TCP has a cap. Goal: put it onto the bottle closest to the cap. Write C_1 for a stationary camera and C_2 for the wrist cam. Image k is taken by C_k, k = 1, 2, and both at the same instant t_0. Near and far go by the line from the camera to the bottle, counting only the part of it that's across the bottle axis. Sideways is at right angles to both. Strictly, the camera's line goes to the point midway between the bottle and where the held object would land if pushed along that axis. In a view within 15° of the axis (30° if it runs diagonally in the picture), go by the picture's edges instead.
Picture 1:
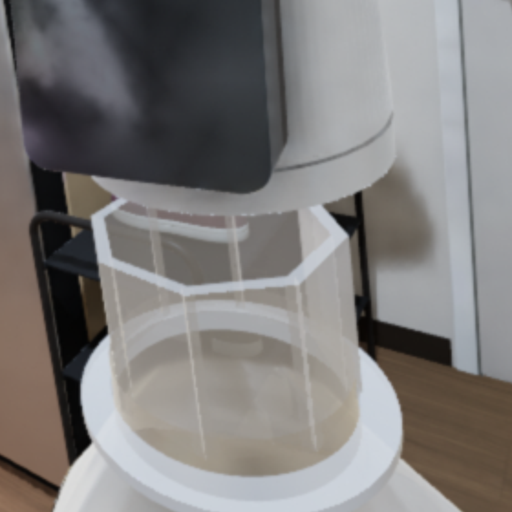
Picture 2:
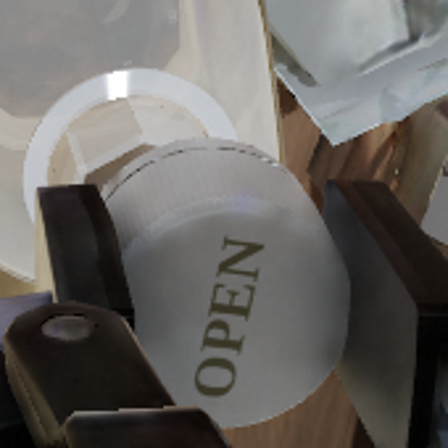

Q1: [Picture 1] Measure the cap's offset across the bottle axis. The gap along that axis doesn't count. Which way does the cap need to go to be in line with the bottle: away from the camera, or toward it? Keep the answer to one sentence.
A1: It needs to go toward the camera.
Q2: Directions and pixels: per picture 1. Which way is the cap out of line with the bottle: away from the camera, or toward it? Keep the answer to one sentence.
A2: It is out of line away from the camera.
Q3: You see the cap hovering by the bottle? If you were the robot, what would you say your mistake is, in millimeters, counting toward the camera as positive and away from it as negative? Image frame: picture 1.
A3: -4.4 mm
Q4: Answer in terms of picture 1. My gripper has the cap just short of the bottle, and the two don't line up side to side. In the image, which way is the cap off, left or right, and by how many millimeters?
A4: Right, 3.0 mm
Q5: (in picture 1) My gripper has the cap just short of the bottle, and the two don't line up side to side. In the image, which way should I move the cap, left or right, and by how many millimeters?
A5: Left, 3.0 mm
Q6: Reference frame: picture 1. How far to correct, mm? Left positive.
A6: 3.0 mm
